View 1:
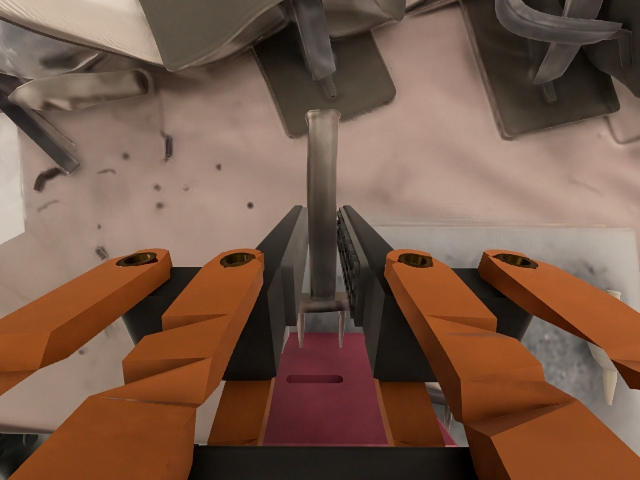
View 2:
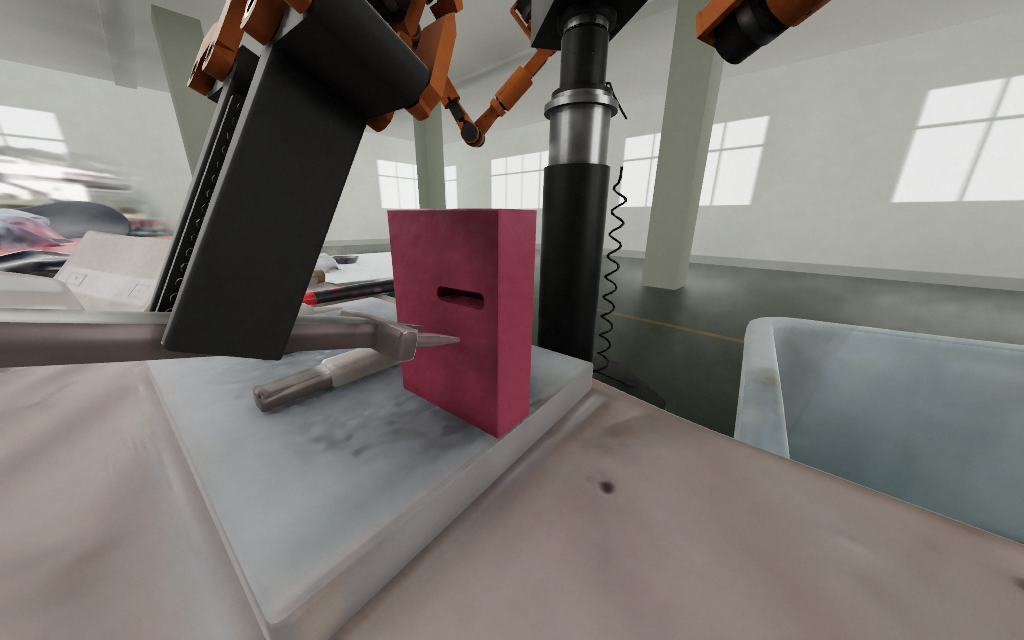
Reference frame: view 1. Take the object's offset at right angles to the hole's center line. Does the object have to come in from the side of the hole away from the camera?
Yes
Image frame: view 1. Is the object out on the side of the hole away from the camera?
Yes
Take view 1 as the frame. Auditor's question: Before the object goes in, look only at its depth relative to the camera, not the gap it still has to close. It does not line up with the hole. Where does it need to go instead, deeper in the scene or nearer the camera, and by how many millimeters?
Nearer the camera, 15.4 mm
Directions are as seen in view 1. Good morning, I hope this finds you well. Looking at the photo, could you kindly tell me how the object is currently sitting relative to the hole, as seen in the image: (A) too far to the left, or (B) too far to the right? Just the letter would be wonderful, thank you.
B
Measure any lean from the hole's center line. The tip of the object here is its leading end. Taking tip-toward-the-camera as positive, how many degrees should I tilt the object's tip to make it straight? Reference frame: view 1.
15 degrees
